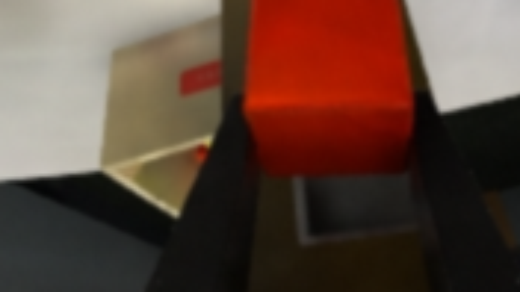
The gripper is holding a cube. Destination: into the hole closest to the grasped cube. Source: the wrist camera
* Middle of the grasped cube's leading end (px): [333, 113]
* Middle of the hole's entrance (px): [359, 167]
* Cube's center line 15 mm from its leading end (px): [329, 77]
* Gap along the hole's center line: 30.7 mm
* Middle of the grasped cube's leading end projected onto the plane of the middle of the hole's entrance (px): [339, 170]
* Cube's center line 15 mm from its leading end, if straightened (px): [329, 77]
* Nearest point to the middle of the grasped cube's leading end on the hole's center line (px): [356, 109]
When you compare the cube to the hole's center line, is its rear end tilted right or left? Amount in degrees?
0°
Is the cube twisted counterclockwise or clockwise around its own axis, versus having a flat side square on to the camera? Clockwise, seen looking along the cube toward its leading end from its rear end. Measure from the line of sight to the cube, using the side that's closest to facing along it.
Clockwise
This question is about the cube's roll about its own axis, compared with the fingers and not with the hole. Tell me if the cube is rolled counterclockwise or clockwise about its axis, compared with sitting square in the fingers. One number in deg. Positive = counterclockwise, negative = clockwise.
0
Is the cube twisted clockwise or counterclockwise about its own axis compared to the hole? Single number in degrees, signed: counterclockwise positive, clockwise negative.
-6
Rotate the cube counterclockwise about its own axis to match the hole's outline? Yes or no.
Yes
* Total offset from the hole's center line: 5.2 mm
